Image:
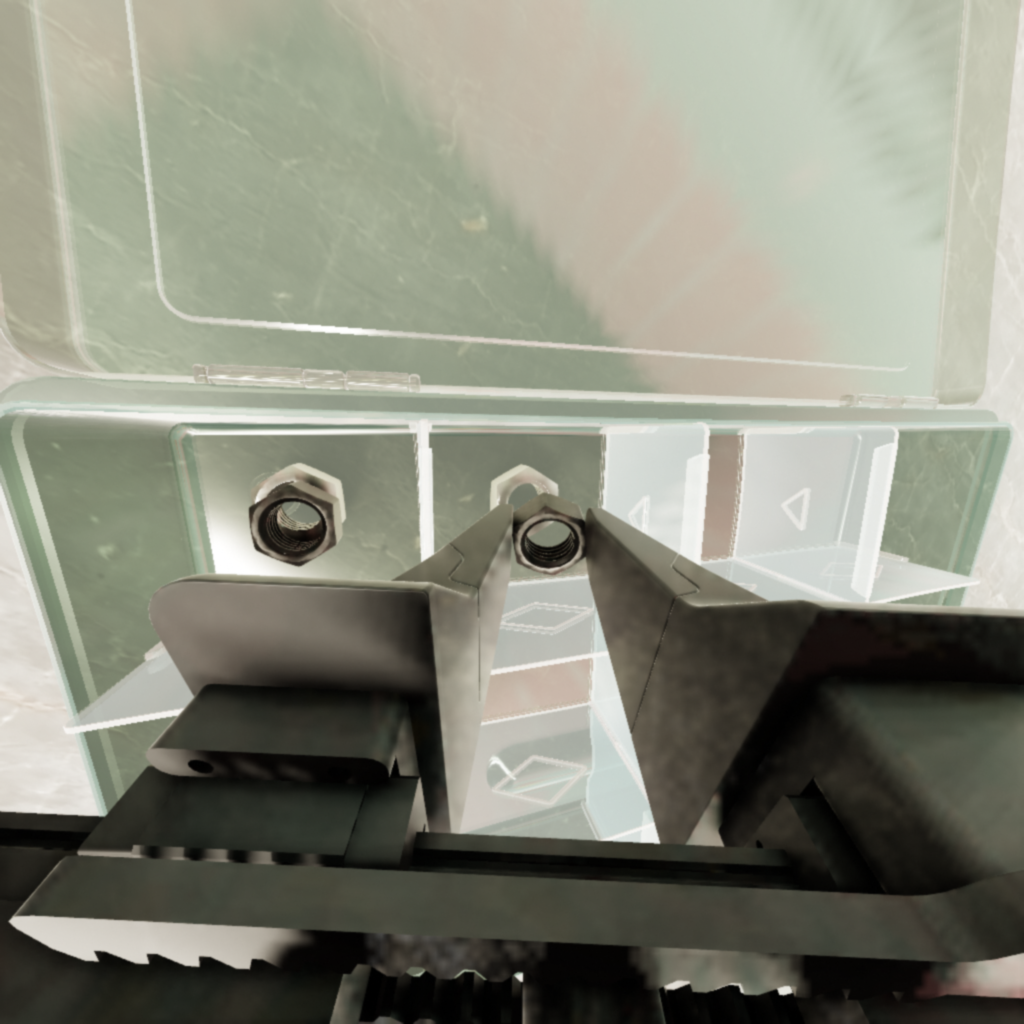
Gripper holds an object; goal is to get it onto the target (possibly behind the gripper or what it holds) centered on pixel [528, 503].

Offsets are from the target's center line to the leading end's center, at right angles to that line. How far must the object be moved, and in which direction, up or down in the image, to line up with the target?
3.5 mm up
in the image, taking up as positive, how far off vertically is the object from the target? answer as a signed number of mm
-3.5 mm
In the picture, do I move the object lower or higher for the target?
Move it higher in the picture.
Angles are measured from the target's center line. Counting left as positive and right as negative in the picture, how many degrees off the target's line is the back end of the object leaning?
16.2°
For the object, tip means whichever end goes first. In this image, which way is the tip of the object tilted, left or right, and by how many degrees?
Right, 16.2 degrees
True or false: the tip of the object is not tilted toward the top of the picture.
False
